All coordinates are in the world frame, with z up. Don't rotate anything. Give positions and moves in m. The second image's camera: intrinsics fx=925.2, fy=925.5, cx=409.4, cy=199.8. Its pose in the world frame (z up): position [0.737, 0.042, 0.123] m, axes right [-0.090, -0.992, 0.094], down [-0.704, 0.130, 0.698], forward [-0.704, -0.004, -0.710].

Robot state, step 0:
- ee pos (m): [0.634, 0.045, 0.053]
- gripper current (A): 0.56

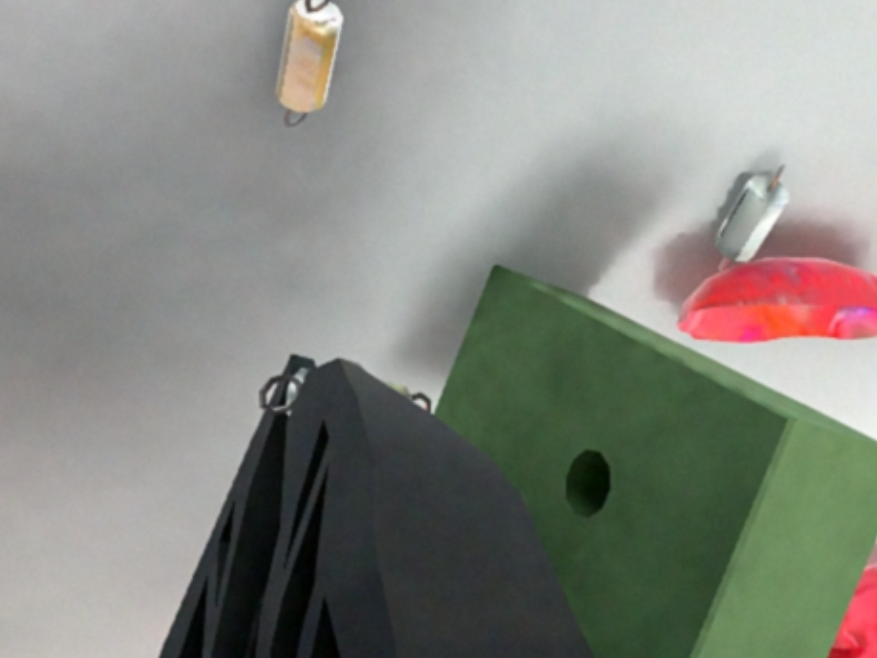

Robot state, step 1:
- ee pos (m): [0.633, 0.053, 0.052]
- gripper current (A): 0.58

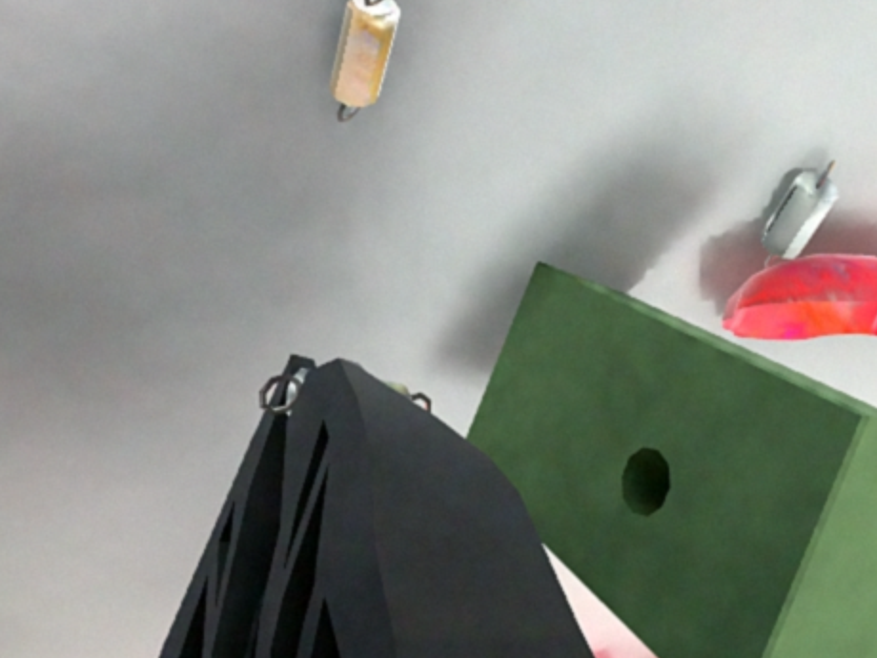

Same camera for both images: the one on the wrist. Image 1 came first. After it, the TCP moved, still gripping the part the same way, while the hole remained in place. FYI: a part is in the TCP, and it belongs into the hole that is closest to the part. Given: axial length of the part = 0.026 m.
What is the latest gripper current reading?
0.58 A
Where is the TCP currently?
[0.633, 0.053, 0.052]
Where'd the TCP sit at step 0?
[0.634, 0.045, 0.053]
